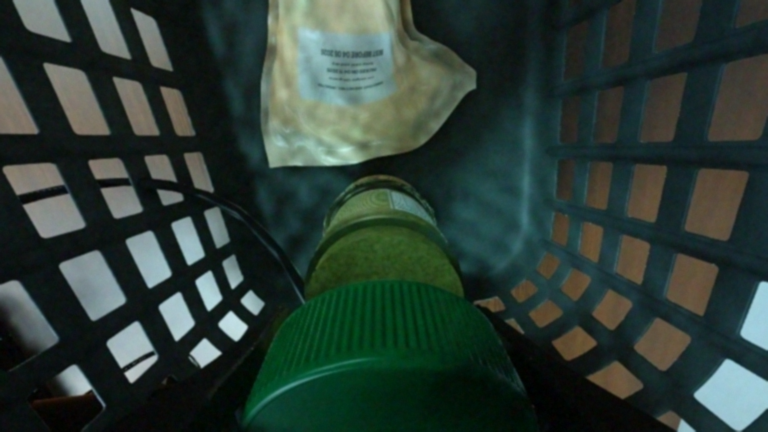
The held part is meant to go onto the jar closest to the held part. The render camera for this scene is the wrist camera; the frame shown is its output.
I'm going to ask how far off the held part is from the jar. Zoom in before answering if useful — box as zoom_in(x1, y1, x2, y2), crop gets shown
zoom_in(290, 102, 620, 432)
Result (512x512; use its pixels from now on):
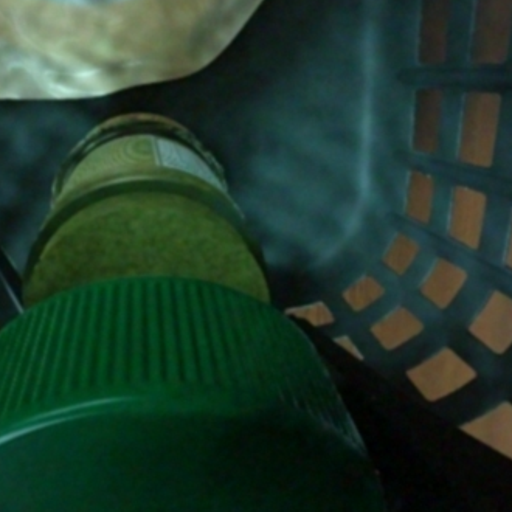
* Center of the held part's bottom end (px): [149, 417]
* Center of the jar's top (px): [147, 323]
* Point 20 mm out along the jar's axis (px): [149, 395]
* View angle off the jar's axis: 38°
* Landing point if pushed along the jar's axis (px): [147, 339]
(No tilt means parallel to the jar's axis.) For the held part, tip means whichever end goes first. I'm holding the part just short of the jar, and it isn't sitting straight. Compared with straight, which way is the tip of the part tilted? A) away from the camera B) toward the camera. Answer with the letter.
B
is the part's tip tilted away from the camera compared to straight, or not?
no
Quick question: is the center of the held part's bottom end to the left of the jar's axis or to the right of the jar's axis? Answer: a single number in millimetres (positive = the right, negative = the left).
-0.2
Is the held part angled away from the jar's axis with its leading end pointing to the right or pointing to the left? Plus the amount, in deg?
0°
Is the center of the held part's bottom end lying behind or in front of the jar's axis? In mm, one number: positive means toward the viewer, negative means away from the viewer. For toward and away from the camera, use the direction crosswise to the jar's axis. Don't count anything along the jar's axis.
-4.5
